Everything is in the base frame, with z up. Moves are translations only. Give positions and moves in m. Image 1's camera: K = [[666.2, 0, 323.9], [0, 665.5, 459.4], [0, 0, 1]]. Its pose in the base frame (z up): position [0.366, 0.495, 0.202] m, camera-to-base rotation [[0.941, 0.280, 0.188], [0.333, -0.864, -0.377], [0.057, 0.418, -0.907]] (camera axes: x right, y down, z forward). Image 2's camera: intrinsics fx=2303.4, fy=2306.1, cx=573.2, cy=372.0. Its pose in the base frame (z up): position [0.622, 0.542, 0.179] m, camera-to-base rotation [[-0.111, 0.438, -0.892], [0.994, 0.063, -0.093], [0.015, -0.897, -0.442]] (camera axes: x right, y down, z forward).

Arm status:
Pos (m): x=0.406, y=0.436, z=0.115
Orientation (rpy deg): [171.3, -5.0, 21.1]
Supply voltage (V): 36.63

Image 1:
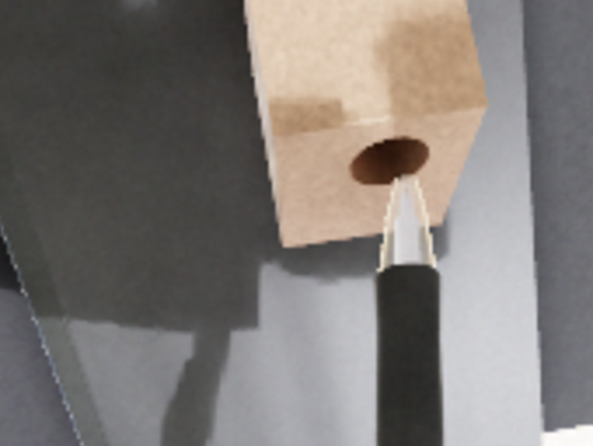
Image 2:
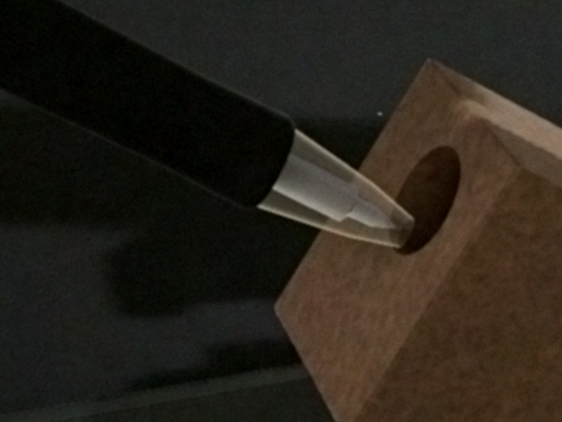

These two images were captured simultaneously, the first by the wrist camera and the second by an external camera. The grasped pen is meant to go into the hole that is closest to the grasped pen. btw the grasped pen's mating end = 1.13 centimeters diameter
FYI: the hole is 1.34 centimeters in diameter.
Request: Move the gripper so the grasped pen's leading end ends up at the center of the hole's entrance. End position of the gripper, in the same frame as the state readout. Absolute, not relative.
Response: x=0.402, y=0.437, z=0.117
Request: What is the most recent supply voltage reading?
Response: 36.63 V
